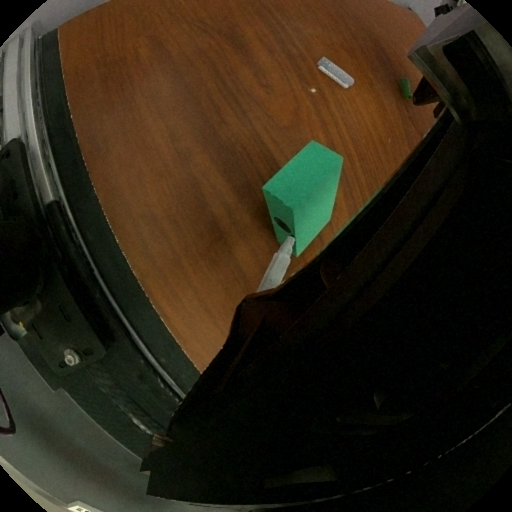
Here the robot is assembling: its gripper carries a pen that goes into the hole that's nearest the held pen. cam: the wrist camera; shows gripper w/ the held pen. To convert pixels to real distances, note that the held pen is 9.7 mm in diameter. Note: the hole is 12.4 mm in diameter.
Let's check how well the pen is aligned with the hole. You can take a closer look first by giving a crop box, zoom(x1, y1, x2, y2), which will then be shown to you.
zoom(230, 200, 350, 320)
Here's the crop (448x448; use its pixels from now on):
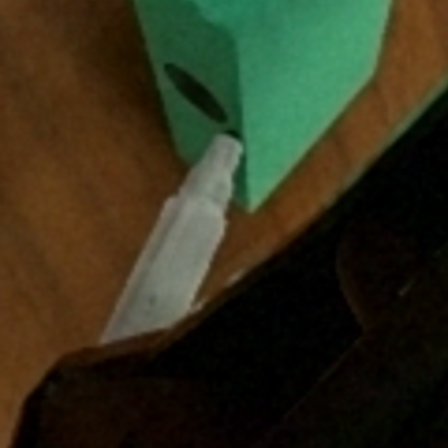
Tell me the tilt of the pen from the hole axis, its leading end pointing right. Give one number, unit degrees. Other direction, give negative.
-16
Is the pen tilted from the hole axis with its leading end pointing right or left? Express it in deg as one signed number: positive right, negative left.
-16
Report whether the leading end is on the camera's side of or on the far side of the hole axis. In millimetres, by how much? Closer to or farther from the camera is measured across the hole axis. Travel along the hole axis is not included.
Unclear from this view: probably between 13.0 mm to the camera's side and 2.0 mm to the camera's side. A closer look or another angle would help.
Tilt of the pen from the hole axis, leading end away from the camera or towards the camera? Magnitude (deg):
12 degrees away
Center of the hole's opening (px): (195, 93)
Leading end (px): (234, 130)
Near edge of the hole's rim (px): (201, 85)
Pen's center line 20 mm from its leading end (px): (184, 240)
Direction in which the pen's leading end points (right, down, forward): [0.43, -0.85, 0.29]
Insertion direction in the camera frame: [0.68, -0.73, 0.09]
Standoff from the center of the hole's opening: 2.4 mm
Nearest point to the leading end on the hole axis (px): (185, 103)
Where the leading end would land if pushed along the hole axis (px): (244, 119)
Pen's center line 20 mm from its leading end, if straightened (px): (149, 222)
